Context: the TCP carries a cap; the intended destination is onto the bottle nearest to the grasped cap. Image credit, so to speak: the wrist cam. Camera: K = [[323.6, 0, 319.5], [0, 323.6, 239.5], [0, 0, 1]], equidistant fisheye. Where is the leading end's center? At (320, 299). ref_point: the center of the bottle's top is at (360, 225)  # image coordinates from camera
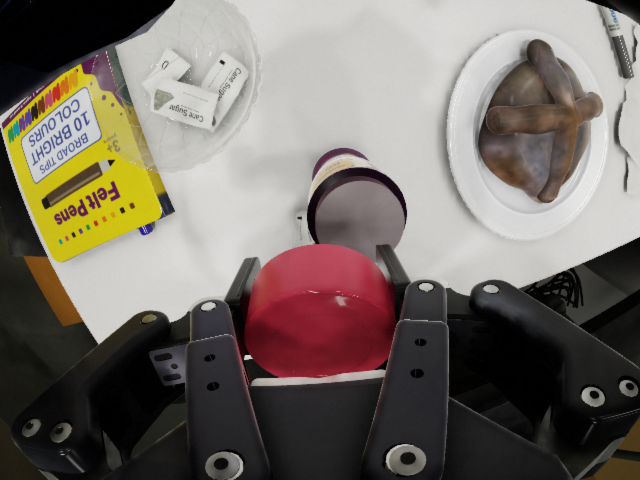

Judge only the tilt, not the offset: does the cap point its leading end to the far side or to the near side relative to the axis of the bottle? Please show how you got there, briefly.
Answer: If it were straight, the cap would be seen about 33° from end-on
It's seen about 44° from end-on
Its back end leans 44 - 33 = 11° to the far side, so its leading end points to the near side
Answer: near side
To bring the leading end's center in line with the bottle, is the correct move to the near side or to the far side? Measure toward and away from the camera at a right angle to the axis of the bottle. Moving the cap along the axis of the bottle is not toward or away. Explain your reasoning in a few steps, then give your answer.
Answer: Leading end at (320, 299), bottle at (360, 225)
Gap along the axis ≈ 41.0 mm
Pushed straight on, it lands at (319, 252)
Its miss has a component of 19.9 px to the far side
Scale that way ≈ 1.97 px/mm
Offset = 19.9 / 1.97 = 10.1 mm
Answer: near side
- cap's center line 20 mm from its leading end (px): (321, 343)
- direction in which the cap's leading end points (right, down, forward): [-0.02, -0.55, 0.83]
